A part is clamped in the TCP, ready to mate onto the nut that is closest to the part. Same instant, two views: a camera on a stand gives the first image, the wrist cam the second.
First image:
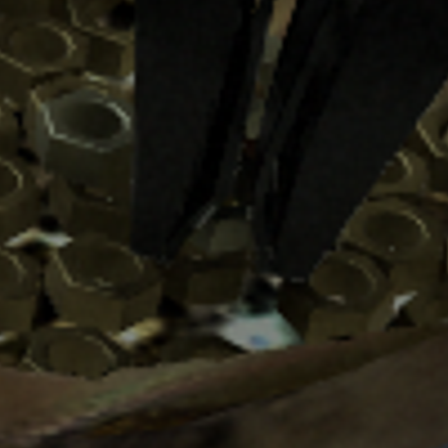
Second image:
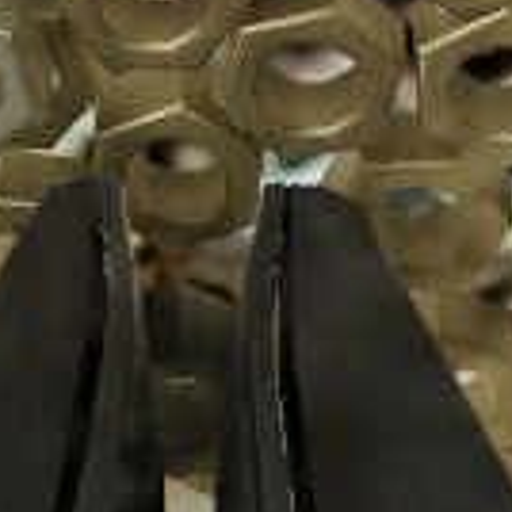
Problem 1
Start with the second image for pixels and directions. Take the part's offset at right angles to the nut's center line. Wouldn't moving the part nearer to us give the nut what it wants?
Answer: Yes
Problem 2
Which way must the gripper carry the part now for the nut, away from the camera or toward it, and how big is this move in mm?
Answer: Toward the camera, 4.3 mm.
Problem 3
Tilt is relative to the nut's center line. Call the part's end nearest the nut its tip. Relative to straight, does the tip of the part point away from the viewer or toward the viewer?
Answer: toward
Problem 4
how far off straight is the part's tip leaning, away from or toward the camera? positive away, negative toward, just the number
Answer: -7°
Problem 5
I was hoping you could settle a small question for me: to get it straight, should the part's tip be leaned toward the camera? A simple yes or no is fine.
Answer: No
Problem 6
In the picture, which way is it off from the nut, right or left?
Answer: right
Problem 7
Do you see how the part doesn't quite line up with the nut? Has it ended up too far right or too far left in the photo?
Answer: It's ended up too far right.
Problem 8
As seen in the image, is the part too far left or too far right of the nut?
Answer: Too far right
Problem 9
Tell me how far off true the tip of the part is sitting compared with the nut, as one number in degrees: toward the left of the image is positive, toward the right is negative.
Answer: 4°
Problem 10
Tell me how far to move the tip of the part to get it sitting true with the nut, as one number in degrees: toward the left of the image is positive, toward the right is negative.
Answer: -4°
